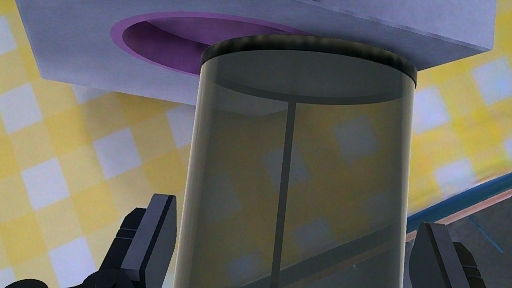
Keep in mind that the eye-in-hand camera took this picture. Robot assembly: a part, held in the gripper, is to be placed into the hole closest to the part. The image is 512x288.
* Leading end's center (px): (306, 70)
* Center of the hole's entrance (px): (232, 56)
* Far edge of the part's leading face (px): (297, 92)
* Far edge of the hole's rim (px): (236, 81)
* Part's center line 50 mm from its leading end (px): (294, 198)
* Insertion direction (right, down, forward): [0.12, -0.99, 0.10]
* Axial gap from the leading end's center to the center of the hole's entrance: 2.4 mm
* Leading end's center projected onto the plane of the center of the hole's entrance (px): (307, 64)

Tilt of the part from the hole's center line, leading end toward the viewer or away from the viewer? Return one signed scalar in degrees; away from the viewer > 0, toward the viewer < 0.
0

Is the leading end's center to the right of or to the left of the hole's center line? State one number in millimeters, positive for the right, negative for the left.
29.7

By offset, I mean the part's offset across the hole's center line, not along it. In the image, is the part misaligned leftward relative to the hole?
No

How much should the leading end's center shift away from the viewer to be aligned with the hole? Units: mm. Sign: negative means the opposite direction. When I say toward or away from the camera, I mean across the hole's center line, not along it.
1.9

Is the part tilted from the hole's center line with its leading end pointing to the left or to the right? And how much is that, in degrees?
Left, 1 degree
